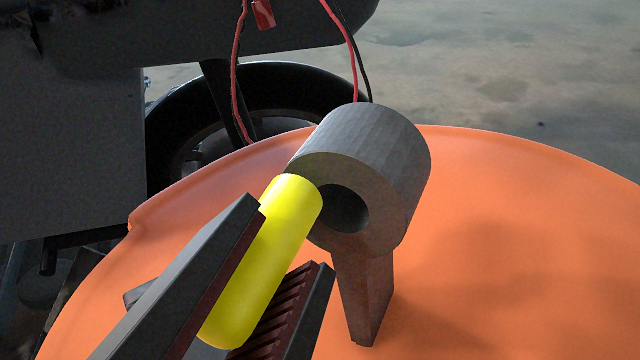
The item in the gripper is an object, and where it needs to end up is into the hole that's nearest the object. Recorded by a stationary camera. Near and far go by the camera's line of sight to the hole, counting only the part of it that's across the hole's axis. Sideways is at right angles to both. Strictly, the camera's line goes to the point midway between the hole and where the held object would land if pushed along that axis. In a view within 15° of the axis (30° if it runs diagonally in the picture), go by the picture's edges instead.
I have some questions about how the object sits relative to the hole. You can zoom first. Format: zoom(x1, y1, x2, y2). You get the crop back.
zoom(140, 30, 420, 310)
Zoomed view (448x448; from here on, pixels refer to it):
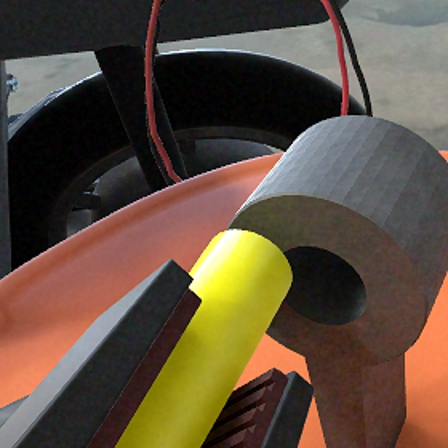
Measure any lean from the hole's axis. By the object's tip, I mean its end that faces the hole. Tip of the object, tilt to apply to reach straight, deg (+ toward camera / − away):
-1.5°
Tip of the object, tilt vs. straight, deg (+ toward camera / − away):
1.5°
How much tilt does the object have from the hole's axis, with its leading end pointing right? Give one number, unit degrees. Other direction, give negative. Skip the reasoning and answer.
-3.1
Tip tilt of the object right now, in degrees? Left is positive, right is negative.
+3.1°
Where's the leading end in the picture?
(250, 263)
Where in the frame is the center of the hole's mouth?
(319, 286)
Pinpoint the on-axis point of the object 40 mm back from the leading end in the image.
(143, 438)
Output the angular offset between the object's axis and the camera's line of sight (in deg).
48.3 degrees
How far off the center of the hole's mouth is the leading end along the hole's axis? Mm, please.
3.2 mm
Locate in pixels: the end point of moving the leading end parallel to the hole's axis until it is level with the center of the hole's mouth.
(258, 253)
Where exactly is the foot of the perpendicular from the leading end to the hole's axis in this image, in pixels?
(312, 297)
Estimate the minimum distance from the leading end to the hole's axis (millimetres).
12.8 mm
